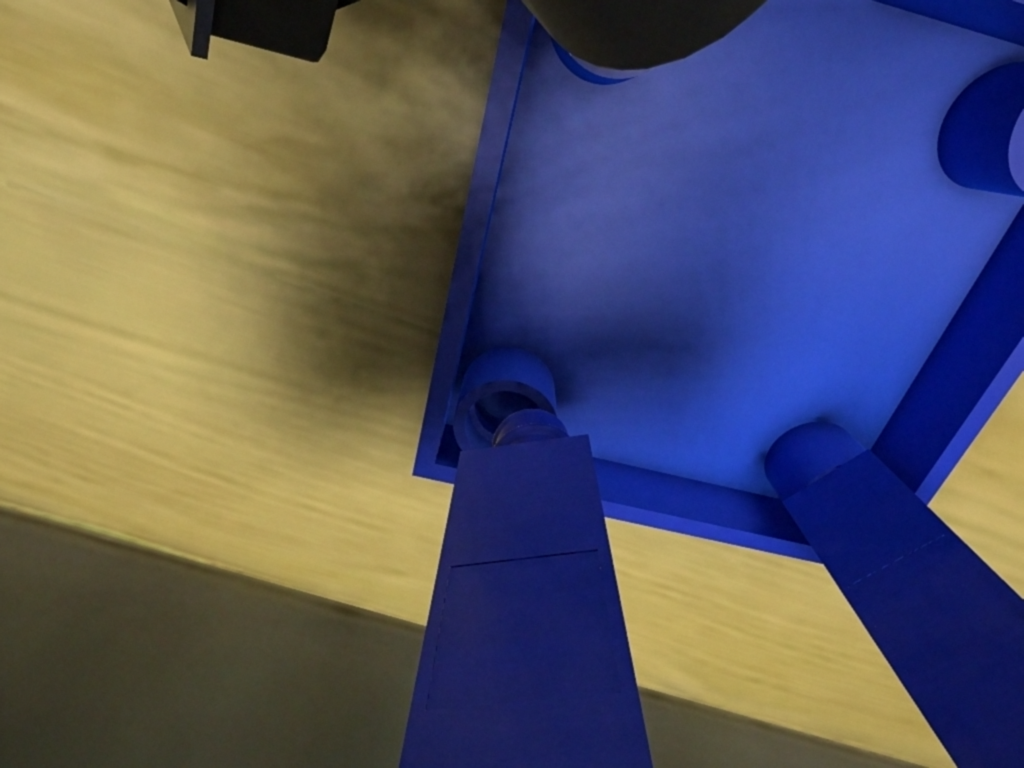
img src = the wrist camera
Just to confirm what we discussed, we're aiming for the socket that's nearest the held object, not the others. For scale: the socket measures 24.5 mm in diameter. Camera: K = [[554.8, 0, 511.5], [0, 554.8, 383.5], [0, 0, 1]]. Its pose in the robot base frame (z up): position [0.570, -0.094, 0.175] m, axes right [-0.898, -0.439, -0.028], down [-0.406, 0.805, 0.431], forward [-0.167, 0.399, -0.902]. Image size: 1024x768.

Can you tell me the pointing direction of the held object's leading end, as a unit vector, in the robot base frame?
[0.01, 0.00, -1.00]

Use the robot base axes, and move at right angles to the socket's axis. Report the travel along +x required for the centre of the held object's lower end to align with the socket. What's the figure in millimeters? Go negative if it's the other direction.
+5.7

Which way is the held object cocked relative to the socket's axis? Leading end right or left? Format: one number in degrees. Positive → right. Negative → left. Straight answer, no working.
0

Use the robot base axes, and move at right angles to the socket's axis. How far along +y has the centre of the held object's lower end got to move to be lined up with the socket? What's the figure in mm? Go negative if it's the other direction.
+6.3

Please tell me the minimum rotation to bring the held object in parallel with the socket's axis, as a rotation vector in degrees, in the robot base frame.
[0, 0, 0]

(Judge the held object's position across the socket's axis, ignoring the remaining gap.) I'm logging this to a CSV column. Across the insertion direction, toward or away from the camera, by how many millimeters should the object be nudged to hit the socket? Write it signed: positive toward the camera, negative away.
-3.4

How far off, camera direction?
3.4 mm too close to the camera.
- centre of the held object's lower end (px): (532, 439)
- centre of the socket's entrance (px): (505, 427)
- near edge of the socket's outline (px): (506, 390)
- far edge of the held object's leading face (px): (530, 469)
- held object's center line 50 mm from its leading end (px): (534, 572)
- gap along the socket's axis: 11.8 mm
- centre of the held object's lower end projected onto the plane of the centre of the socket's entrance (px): (531, 418)
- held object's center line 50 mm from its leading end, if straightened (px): (533, 571)
